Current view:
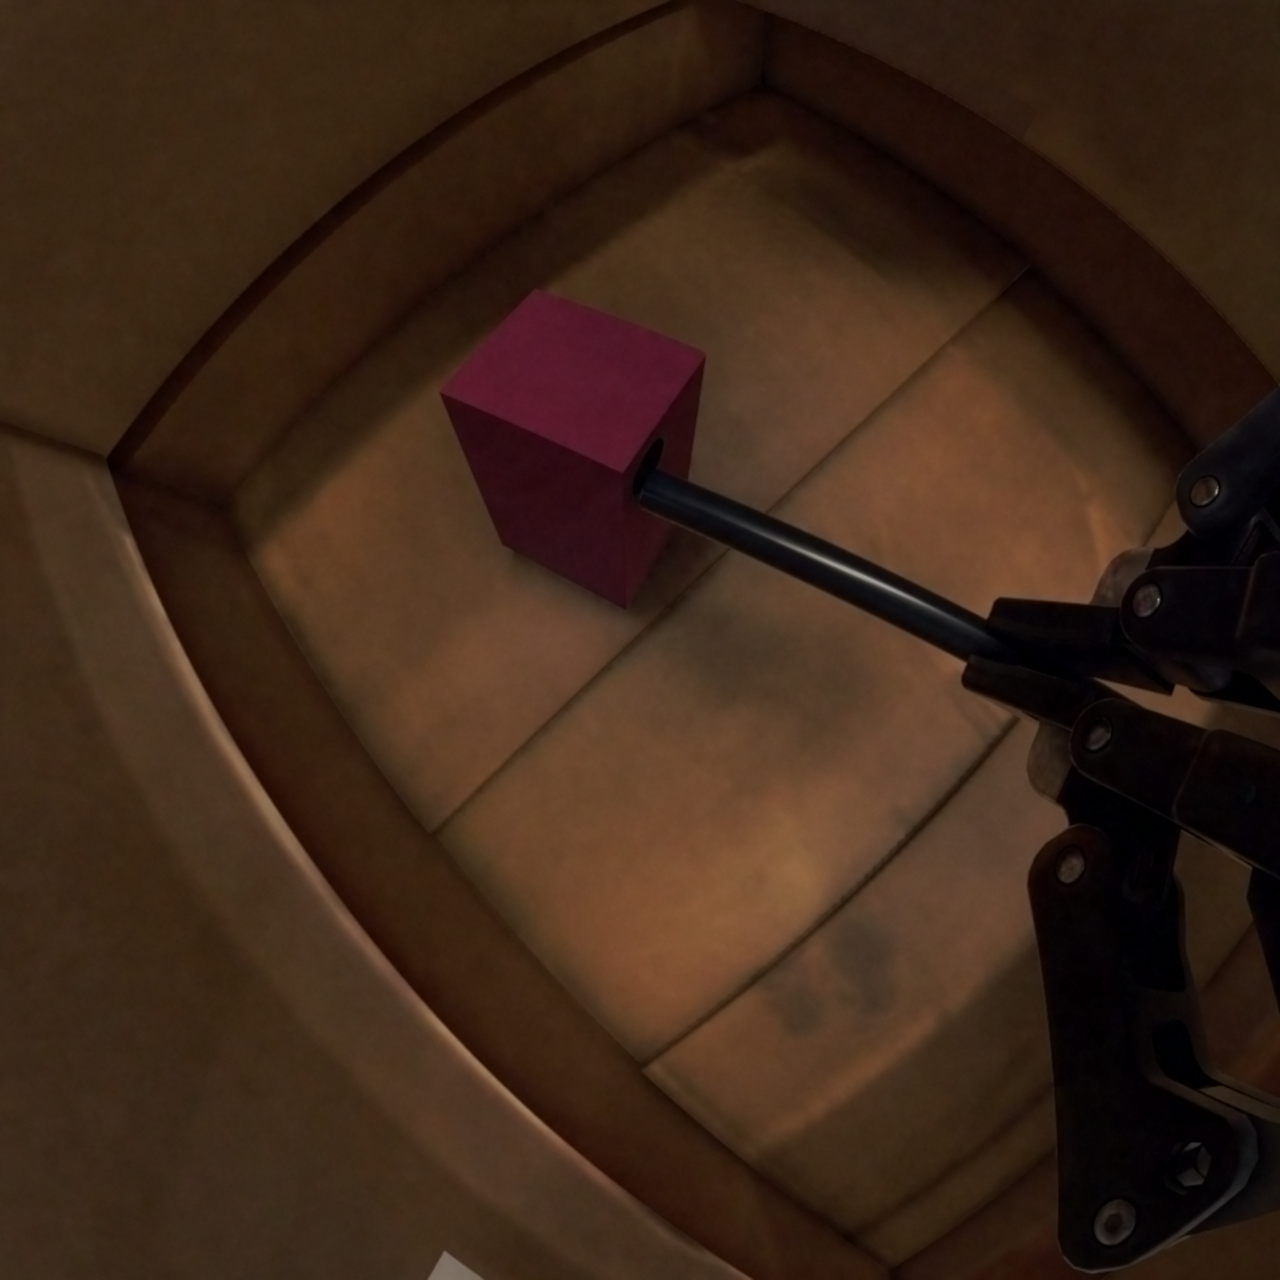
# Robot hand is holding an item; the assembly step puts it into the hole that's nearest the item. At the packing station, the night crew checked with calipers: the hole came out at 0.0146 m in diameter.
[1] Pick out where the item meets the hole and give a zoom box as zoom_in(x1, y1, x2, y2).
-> zoom_in(580, 380, 790, 590)
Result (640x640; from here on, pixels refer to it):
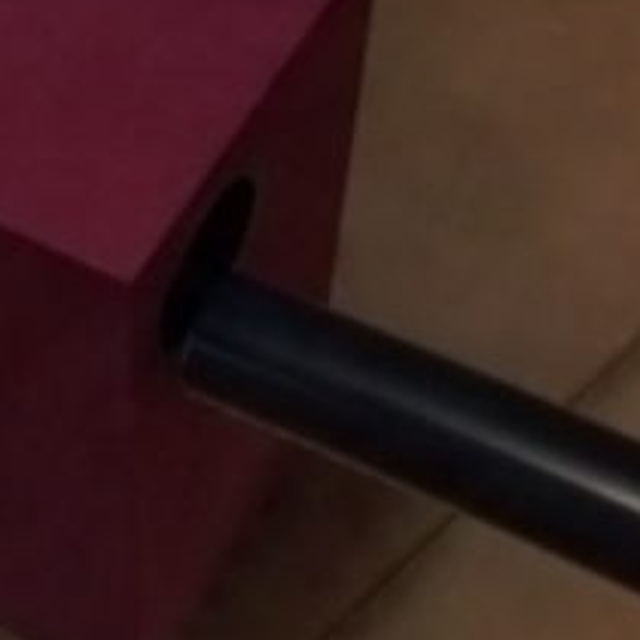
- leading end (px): (212,331)
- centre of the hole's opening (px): (208,263)
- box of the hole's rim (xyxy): [160, 174, 255, 351]
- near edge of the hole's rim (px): (186,251)
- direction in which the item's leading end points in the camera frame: [-0.85, -0.44, 0.29]
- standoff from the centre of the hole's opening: 3 mm
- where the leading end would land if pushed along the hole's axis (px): (180,315)
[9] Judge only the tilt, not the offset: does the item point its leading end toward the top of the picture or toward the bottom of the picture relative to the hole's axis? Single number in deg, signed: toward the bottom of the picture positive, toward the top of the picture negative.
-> 3.1
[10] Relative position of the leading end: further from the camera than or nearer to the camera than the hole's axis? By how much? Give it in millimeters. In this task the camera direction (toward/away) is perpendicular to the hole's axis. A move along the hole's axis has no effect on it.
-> nearer, 1 mm
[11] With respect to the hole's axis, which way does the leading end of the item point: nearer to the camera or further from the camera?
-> further
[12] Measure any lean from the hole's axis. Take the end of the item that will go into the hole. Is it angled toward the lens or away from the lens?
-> Away from the lens
